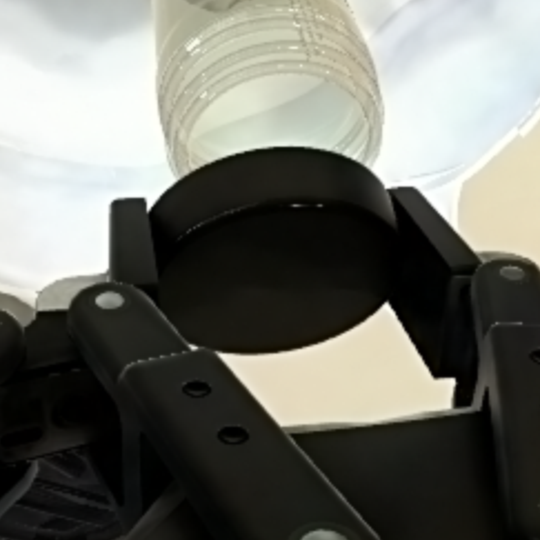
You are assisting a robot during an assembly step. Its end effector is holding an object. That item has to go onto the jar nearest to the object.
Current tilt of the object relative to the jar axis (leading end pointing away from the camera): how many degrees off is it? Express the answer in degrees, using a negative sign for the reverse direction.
-5
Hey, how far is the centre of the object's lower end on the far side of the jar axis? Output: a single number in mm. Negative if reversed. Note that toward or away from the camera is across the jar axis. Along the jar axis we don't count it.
8.8
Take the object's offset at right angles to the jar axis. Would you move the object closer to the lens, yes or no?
Yes
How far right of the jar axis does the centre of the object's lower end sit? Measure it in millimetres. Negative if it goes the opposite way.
-5.7
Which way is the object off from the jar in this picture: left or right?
left
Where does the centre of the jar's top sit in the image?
(280, 151)
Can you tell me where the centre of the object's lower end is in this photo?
(267, 234)
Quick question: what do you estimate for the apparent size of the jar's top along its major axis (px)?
213
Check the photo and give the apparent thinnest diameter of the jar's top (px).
159
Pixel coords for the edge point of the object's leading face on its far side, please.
(281, 302)
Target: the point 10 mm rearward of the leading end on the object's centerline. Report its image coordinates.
(274, 276)
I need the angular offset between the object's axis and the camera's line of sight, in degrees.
53
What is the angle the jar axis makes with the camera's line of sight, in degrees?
42
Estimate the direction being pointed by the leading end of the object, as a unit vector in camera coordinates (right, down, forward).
[-0.02, -0.72, 0.69]
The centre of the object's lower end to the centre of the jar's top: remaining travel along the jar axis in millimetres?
13.4 mm
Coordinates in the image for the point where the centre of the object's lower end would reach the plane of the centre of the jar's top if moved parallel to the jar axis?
(259, 187)
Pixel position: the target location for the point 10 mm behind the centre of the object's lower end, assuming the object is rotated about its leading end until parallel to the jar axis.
(274, 273)
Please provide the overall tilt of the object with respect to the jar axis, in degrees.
5
